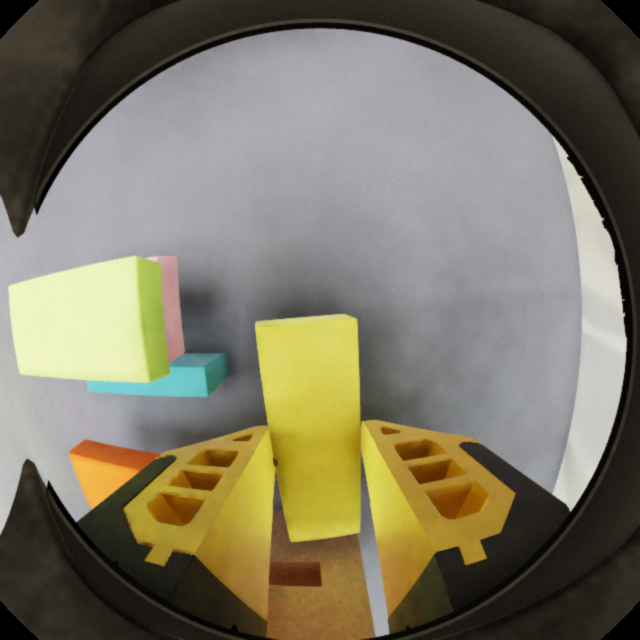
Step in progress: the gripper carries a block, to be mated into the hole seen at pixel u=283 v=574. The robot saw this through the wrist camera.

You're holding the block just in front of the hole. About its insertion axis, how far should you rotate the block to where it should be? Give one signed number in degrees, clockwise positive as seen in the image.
+8.9°
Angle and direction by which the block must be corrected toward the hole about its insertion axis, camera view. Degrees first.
8.9° clockwise
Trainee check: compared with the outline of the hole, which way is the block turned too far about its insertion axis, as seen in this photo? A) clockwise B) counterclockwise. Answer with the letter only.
B
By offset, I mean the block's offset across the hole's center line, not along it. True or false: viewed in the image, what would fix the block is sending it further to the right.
False
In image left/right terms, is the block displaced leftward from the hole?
No
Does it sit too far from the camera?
Yes.
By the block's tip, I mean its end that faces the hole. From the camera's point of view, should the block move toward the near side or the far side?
Toward the near side.
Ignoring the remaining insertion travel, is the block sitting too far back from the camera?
Yes.
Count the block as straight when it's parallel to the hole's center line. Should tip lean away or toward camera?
toward
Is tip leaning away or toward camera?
away
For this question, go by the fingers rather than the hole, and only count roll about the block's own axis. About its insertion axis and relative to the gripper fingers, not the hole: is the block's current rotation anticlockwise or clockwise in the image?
anticlockwise
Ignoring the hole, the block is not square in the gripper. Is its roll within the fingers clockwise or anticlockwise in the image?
Anticlockwise
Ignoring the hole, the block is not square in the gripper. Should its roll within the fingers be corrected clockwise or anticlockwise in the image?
Clockwise
